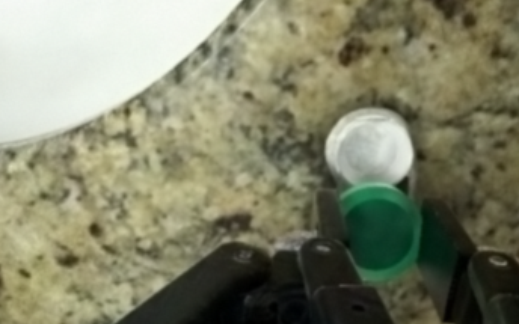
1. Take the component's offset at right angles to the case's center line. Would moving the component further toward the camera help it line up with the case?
Yes

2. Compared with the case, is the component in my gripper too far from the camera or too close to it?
It's too far from the camera.

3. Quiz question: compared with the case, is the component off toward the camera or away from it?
Away from it

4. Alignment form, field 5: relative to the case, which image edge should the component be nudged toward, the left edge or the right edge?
Right edge

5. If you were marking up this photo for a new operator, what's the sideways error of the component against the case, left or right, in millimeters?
Left, 7.8 mm

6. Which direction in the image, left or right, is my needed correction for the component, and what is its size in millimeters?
Right, 7.8 mm

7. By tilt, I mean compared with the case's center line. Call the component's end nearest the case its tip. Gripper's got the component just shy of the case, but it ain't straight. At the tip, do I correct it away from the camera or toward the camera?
Toward

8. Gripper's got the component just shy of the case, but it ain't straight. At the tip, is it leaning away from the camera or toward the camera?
Away

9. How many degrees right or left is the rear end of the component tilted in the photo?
5.7° right.

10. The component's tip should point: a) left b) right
b
